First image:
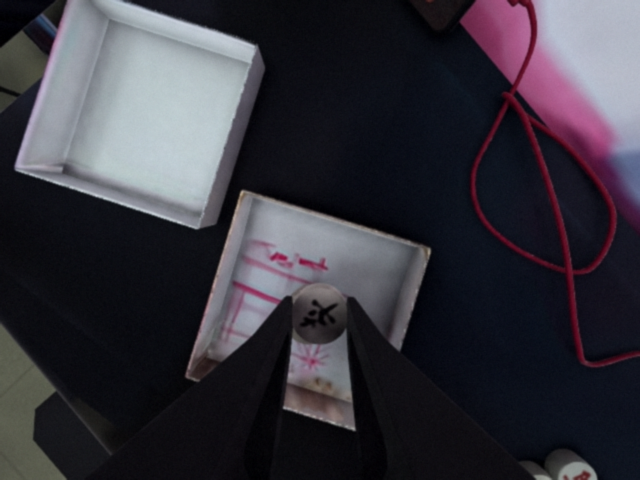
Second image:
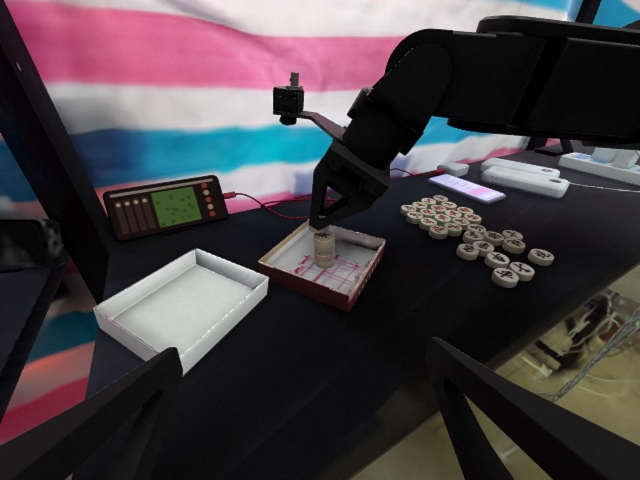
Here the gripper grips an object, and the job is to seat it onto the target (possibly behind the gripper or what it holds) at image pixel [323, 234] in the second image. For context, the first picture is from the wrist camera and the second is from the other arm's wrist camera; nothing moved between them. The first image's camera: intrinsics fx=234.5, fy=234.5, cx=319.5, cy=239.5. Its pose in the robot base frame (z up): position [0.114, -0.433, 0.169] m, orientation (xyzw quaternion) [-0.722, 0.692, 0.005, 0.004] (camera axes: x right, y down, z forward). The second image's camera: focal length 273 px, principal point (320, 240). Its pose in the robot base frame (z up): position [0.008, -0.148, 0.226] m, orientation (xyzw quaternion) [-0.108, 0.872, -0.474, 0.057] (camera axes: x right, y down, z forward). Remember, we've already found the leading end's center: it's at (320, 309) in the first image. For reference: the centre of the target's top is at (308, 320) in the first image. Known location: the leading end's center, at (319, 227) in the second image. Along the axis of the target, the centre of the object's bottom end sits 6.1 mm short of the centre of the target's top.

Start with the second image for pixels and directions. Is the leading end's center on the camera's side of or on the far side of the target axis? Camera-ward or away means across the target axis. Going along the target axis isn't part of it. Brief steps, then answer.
The second image: leading end at (319, 227), target at (323, 234)
The first image: leading end at (320, 309), target at (308, 320)
Let g be the gap along the axis, d the offset away from the second image's camera, and s the offset to the right in the second image
s ≈ -6.2 mm
In the second image it looks 9.0 mm out along the axis: 0.85 g + 0.53 d + 0.01 s = 9.0
In the first image it looks 4.6 mm across the axis (right is positive): 0.93 d + 0.36 s = 4.6
Solving: g = 6.1 mm, d = 7.3 mm
Final answer: far side

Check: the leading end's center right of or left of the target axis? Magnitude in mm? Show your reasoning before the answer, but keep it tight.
Leading end at (319, 227), target at (323, 234)
Gap along the axis ≈ 6.1 mm
Pushed straight on, it lands at (319, 231)
Its miss has a component of 5.0 px left
Scale that way ≈ 0.8 px/mm
Offset = 5.0 / 0.8 = 6.2 mm
Final answer: 6.2 mm left
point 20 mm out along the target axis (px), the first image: (305, 335)
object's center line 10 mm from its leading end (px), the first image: (319, 316)
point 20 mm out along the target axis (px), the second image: (324, 220)
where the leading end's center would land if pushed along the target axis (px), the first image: (320, 305)

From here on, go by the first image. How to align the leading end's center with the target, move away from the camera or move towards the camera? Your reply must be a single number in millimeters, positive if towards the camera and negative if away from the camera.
-8.2
